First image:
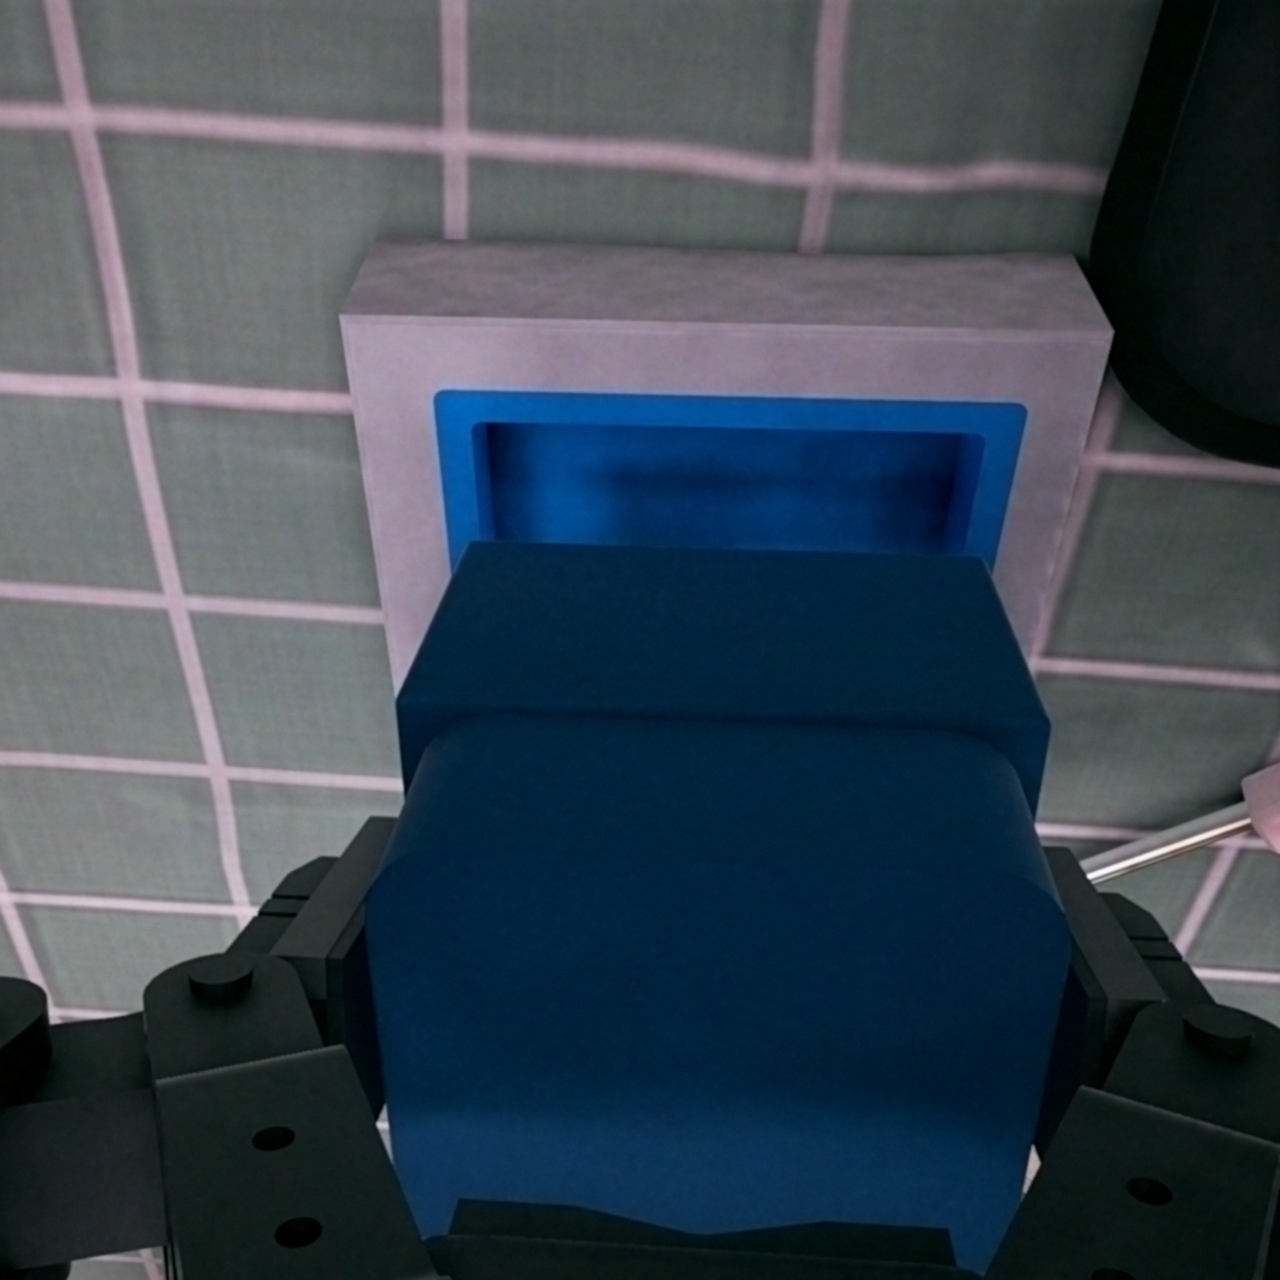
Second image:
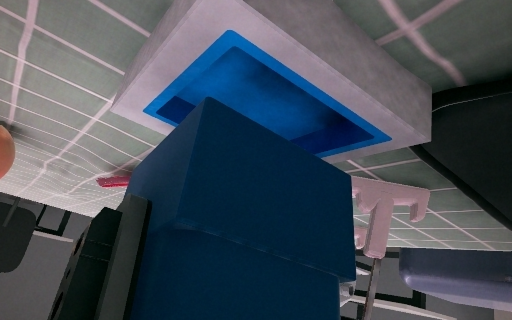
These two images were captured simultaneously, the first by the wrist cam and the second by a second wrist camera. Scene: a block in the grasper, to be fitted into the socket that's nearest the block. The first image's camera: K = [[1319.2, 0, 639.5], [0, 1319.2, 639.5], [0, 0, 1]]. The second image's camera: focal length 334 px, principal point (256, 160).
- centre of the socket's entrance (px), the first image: (716, 628)
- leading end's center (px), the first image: (714, 767)
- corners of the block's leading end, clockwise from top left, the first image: (463, 538), (988, 555), (931, 963), (488, 942)
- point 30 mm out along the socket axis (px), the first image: (719, 782)
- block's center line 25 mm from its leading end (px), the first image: (711, 885)
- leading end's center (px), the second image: (236, 173)
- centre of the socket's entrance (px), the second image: (257, 124)
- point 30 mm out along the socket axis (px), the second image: (241, 195)
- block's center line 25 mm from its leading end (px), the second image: (226, 233)
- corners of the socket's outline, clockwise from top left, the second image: (154, 112), (234, 44), (376, 137), (269, 166)
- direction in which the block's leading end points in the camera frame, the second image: [0.11, -0.84, 0.52]
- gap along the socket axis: 19.8 mm
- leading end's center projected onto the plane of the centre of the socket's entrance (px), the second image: (246, 129)
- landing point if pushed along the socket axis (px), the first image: (713, 669)
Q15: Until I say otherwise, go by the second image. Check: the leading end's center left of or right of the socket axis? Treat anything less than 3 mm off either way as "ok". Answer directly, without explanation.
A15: left
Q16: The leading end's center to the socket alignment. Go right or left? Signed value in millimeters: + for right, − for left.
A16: 3.8
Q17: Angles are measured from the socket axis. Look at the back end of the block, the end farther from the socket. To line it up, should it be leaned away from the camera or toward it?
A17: Away
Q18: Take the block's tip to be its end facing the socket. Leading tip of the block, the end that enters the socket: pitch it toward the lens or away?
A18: Toward the lens
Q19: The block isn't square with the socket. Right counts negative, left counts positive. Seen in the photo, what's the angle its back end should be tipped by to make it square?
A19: 4°
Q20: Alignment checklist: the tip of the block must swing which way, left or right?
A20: right
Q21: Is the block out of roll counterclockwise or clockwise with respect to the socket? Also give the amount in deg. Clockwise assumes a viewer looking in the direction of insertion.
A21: 1 degree counterclockwise
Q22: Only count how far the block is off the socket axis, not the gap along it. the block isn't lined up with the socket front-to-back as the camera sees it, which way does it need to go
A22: forward, toward the camera
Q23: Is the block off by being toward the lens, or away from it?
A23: Away from the lens, 6.5 mm.
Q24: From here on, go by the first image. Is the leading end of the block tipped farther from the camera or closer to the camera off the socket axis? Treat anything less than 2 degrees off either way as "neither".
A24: farther
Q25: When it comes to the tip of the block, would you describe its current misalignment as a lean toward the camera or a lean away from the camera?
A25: Away
